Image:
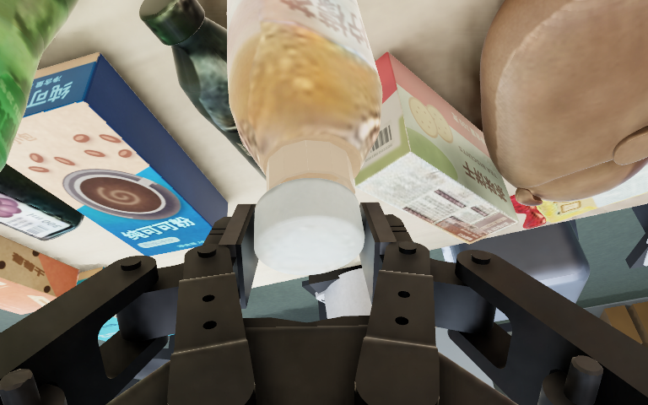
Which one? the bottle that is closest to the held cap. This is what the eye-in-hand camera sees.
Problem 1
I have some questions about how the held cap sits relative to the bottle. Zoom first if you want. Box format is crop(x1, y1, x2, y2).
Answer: crop(200, 160, 380, 340)
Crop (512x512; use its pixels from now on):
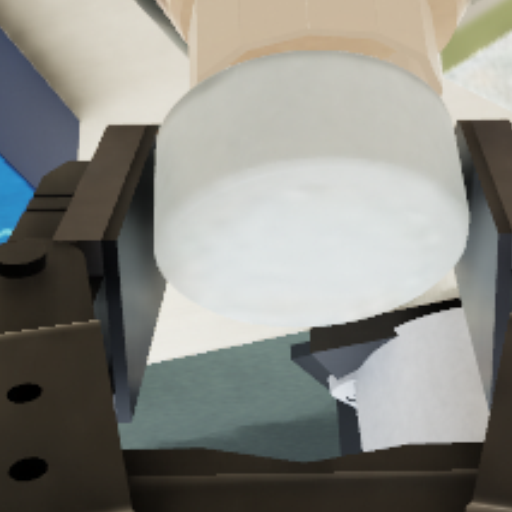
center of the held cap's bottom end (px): (305, 145)
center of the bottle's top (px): (317, 104)
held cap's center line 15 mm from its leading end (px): (313, 242)
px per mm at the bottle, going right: 7.6
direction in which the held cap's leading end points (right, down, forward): [-0.09, -0.79, 0.61]
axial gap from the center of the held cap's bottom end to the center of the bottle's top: 4.9 mm
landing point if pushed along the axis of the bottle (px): (302, 113)
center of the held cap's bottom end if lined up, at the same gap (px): (319, 135)
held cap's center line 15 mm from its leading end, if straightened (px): (312, 248)

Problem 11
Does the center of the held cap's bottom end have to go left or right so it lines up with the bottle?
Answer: right

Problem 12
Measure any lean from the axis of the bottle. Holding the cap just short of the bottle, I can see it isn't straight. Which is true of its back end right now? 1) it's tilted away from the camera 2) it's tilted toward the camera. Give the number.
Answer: 2

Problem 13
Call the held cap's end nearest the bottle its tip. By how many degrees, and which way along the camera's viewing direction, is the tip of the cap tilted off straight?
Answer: 5° away from the camera

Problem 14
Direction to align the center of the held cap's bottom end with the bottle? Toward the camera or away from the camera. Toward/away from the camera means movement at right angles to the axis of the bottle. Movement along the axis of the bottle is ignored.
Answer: toward
